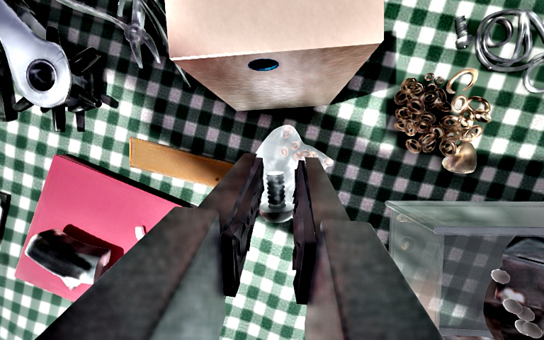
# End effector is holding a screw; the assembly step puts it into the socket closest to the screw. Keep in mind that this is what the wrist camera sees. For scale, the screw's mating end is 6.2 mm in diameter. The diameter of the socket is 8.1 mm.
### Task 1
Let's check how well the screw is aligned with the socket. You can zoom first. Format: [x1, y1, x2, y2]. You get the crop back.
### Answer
[130, 0, 380, 250]
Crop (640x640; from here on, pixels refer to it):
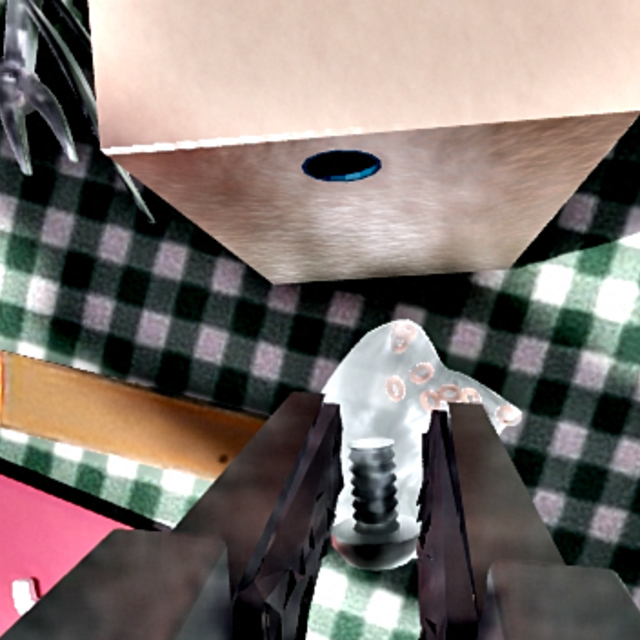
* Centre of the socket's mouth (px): [341, 167]
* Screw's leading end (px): [370, 442]
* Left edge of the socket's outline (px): [306, 168]
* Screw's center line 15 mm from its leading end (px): [378, 553]
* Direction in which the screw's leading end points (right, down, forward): [-0.07, -0.98, -0.19]
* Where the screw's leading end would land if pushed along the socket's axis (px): [359, 178]
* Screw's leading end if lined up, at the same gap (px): [354, 446]

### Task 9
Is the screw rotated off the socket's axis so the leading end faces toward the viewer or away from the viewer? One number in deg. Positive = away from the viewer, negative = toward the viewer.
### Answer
-6.5

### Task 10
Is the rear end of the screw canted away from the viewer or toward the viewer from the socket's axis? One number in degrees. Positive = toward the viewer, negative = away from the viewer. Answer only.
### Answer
-6.5

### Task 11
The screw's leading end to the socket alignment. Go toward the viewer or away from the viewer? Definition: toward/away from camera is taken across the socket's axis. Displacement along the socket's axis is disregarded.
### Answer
Toward

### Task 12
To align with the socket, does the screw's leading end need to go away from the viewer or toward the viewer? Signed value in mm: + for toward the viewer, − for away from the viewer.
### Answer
4
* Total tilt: 6.6°
